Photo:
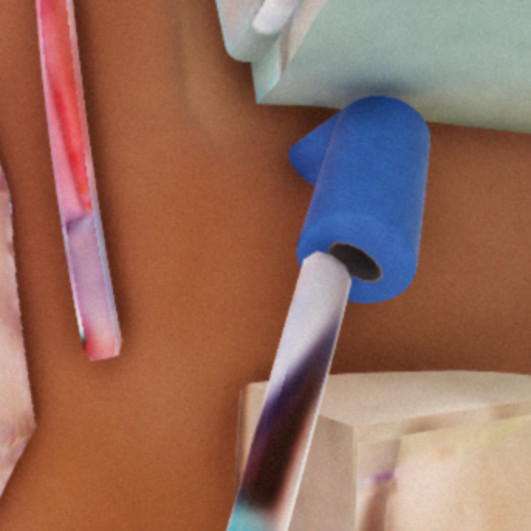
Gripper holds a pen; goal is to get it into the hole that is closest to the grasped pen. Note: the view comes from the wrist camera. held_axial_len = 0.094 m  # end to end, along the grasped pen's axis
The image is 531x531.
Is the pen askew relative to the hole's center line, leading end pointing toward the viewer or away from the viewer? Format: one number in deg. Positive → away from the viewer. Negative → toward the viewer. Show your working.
If it were straight, the pen would be seen about 45° from end-on
It's seen about 60° from end-on
Its back end leans 60 - 45 = 15° away from the viewer, so its leading end points toward the viewer
=> -15
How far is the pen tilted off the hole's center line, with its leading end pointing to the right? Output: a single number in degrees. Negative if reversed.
0
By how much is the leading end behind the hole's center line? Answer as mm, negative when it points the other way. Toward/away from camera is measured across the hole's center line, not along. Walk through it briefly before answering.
Leading end at (330, 260), hole at (355, 262)
Gap along the axis ≈ 1.4 mm
Pushed straight in, it lands at (332, 254)
Its miss has a component of 2.0 px toward the viewer
Scale that way ≈ 4.23 px/mm
Offset = 2.0 / 4.23 = 0.5 mm
=> -0.5
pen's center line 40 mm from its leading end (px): (268, 497)
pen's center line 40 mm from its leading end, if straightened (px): (274, 478)
